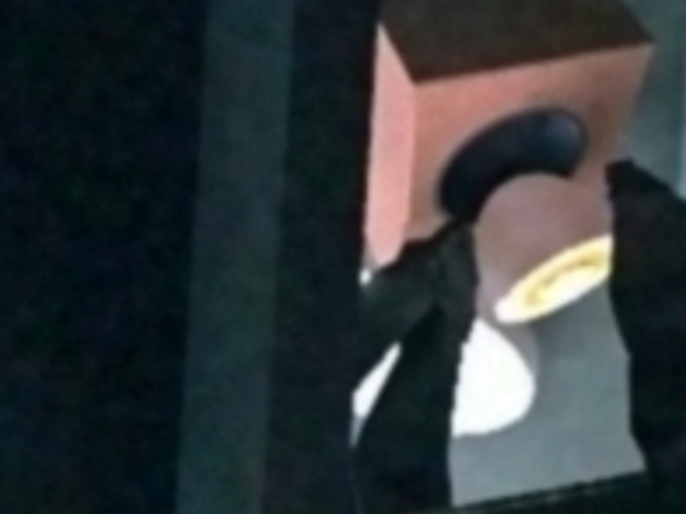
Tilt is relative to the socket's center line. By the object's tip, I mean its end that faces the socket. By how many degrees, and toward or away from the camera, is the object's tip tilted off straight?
9 degrees, toward the camera.
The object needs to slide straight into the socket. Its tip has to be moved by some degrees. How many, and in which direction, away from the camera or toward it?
9 degrees, away from the camera.
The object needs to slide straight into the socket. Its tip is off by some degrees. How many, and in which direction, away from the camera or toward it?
9 degrees, toward the camera.
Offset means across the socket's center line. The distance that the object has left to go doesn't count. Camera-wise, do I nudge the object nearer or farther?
nearer
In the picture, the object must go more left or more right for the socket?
More right
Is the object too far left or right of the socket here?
left
